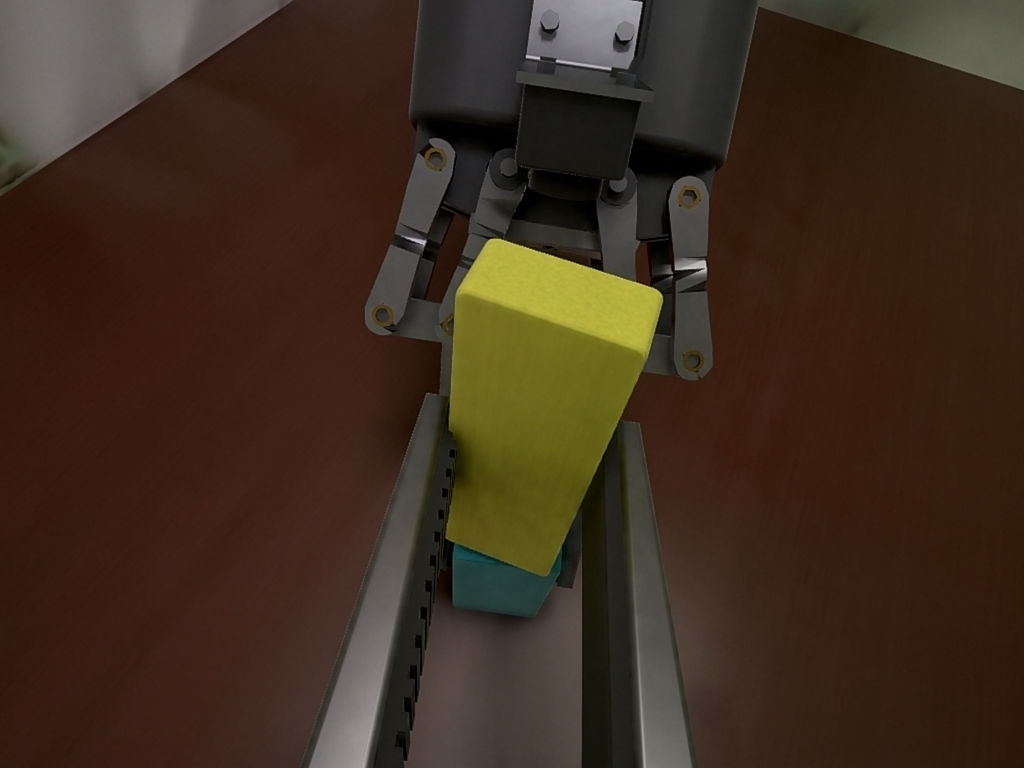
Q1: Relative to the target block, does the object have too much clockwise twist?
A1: Yes.
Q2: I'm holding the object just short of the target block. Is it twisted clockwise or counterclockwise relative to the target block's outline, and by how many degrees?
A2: Clockwise, 14 degrees.
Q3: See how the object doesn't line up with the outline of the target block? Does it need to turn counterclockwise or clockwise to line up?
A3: counterclockwise
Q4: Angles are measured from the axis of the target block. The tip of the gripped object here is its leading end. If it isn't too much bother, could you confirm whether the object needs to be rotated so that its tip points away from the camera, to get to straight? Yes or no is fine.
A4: Yes
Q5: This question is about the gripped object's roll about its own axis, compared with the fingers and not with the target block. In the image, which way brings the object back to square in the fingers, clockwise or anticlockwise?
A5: anticlockwise
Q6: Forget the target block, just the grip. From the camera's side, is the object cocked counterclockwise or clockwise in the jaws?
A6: clockwise
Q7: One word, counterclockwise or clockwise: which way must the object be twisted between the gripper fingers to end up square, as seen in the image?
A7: counterclockwise
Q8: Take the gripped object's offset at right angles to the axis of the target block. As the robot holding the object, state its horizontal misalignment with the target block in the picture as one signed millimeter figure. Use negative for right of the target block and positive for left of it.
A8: +1.9 mm
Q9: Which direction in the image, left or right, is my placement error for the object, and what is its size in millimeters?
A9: Left, 1.9 mm
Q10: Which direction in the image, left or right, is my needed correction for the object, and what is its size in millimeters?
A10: Right, 1.9 mm
